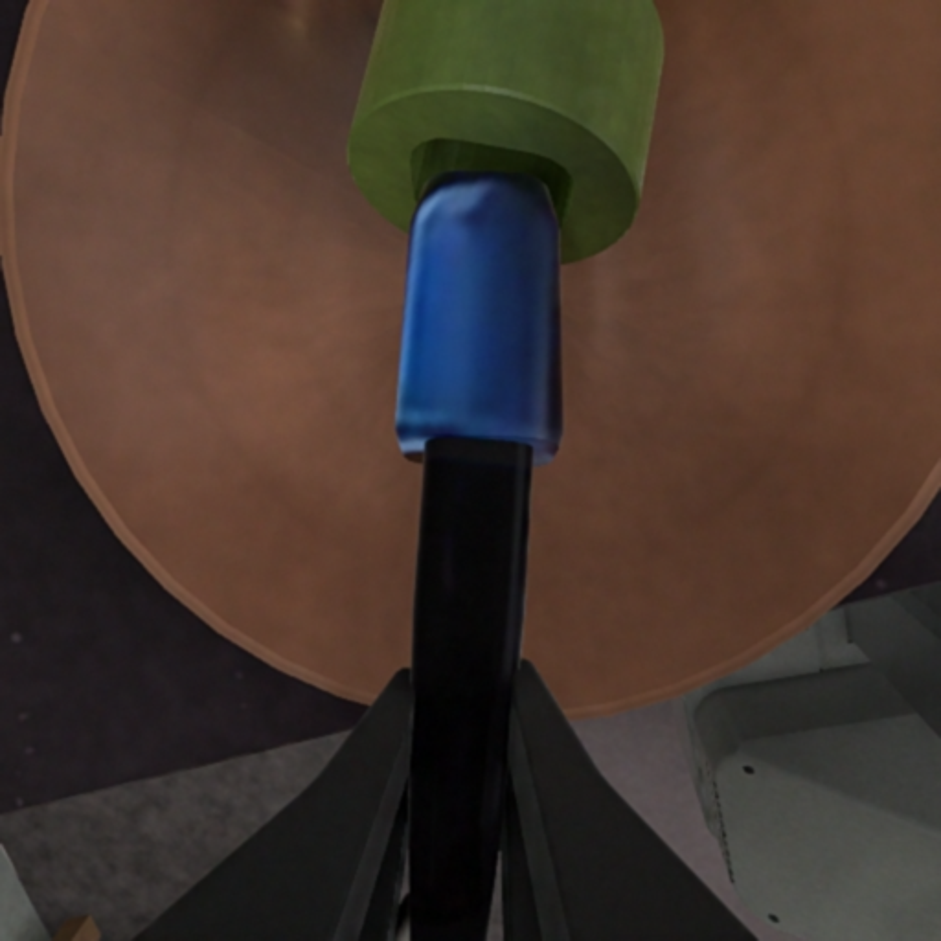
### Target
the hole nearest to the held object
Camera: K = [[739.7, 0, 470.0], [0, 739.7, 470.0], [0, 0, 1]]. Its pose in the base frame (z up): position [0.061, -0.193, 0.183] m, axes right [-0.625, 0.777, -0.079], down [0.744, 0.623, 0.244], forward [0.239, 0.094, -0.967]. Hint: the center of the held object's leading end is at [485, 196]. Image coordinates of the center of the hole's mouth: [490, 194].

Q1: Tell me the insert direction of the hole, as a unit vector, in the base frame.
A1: [-0.79, -0.43, -0.45]

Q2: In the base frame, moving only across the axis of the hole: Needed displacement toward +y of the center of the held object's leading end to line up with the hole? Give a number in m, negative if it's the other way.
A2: 0.0016

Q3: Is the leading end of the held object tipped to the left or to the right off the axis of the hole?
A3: Left

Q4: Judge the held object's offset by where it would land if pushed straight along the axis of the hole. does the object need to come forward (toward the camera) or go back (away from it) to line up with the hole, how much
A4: back, 6.6 mm

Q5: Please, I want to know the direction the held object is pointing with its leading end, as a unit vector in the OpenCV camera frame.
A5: [0.03, -0.98, 0.19]

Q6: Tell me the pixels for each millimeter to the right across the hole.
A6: 5.7

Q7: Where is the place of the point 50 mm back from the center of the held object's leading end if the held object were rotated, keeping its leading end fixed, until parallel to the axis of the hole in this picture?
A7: [422, 488]

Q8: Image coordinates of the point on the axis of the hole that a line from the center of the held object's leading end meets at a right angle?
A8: [485, 218]

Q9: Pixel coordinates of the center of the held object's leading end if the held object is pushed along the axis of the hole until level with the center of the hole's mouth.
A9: [490, 171]
